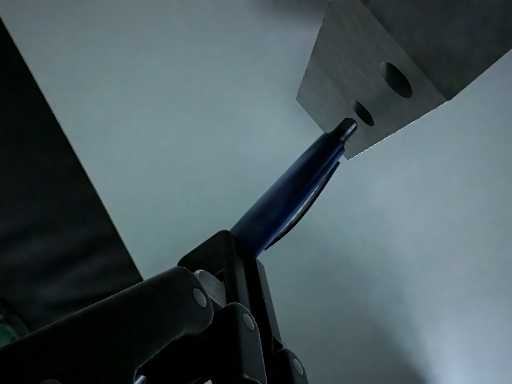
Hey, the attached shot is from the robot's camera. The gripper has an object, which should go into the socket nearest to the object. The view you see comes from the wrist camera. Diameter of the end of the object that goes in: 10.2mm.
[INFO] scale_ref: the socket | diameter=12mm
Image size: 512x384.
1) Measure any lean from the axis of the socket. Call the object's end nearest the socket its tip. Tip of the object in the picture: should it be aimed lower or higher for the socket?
lower
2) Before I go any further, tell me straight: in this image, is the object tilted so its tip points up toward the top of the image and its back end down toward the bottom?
Yes
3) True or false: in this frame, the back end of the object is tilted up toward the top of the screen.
False
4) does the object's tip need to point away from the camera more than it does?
no
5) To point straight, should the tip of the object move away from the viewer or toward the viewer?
toward
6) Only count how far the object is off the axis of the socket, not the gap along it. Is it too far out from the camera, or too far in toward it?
Too far out from the camera, 3.8 mm.
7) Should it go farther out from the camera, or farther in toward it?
Farther in toward the camera, 3.8 mm.
